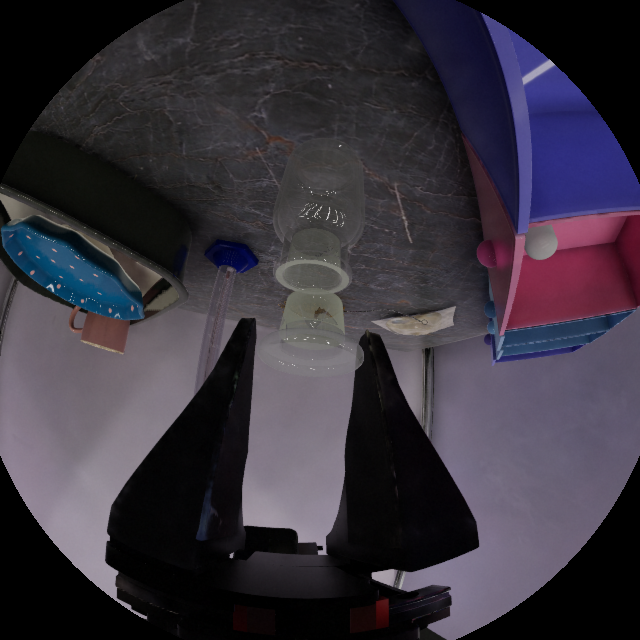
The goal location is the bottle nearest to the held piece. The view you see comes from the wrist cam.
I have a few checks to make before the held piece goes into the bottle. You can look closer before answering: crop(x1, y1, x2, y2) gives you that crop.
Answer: crop(230, 250, 390, 410)
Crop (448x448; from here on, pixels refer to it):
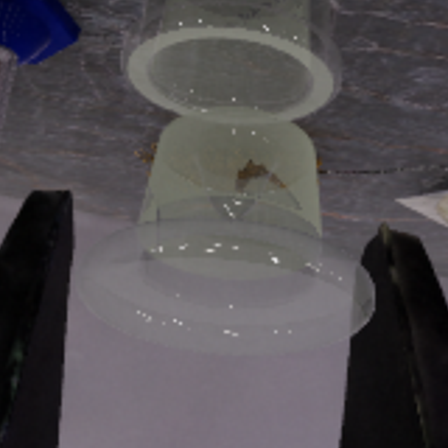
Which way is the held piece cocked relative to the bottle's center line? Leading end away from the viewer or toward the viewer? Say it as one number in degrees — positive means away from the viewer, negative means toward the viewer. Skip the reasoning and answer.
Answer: 12.2
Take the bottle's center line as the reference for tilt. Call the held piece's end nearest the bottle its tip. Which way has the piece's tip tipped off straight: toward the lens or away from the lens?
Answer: Away from the lens, by 12.2°.
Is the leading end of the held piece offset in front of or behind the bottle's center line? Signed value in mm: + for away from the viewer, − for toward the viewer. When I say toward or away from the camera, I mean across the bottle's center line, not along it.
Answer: -3
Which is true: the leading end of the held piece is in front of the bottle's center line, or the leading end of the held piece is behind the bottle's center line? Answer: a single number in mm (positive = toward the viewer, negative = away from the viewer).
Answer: 3
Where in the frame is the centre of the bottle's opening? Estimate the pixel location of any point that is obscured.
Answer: (229, 81)
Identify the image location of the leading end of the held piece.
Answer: (236, 154)
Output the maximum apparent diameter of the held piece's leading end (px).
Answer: 159
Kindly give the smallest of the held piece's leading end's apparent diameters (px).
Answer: 88
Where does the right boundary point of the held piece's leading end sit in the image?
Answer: (315, 162)
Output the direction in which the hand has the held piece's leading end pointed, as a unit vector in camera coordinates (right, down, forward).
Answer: [0.06, -0.86, 0.50]
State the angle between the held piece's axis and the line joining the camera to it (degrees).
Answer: 56.6
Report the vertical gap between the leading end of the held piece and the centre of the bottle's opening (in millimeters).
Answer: 13
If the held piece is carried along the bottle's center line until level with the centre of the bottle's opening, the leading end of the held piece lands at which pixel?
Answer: (244, 74)
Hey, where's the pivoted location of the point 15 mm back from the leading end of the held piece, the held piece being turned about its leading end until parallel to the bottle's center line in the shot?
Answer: (226, 257)
